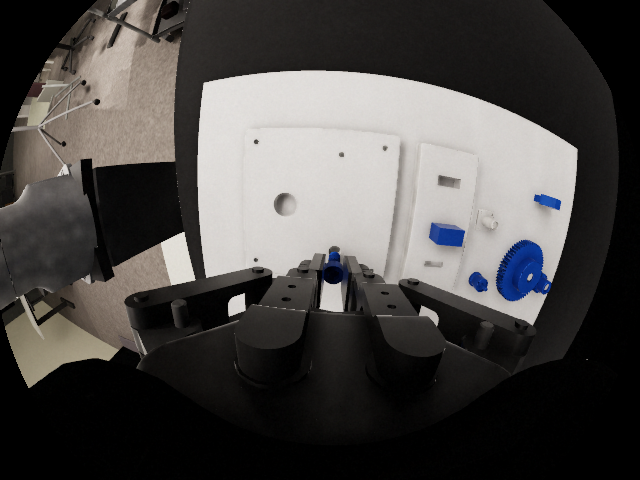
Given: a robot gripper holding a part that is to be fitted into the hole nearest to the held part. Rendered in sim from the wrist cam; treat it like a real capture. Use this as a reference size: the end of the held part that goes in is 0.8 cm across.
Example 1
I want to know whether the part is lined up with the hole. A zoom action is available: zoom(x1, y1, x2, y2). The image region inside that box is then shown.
zoom(300, 210, 400, 310)
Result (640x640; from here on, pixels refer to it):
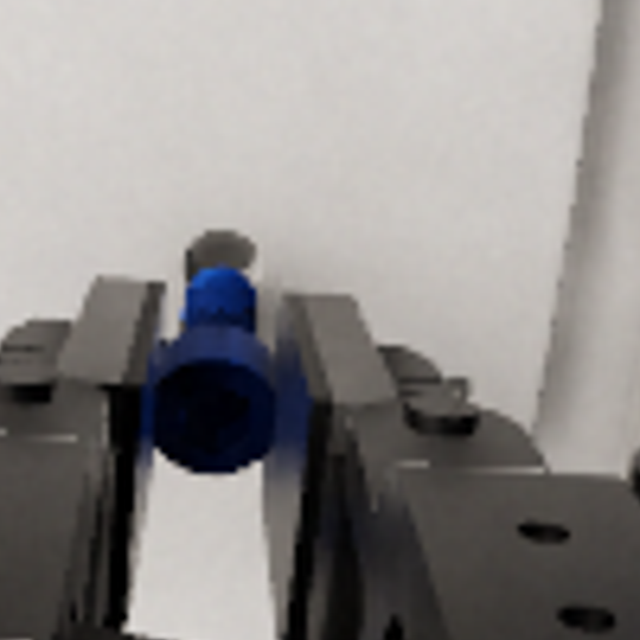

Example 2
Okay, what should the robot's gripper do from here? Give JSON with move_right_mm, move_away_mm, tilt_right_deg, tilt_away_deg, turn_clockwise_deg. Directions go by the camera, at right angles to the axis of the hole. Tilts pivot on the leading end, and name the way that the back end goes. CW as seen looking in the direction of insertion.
{"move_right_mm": -0.1, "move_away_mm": -0.4, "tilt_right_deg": -1, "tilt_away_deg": -2, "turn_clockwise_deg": 0}
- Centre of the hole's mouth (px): (222, 267)
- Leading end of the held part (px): (220, 298)
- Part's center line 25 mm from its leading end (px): (214, 403)
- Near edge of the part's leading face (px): (223, 264)
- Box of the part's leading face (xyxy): [183, 264, 257, 331]
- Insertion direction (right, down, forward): [0.09, -0.30, 0.95]
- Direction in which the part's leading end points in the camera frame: [0.08, -0.33, 0.94]
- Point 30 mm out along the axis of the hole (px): (212, 376)
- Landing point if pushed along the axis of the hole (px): (223, 270)
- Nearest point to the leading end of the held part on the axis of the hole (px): (220, 294)
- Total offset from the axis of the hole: 0.4 mm
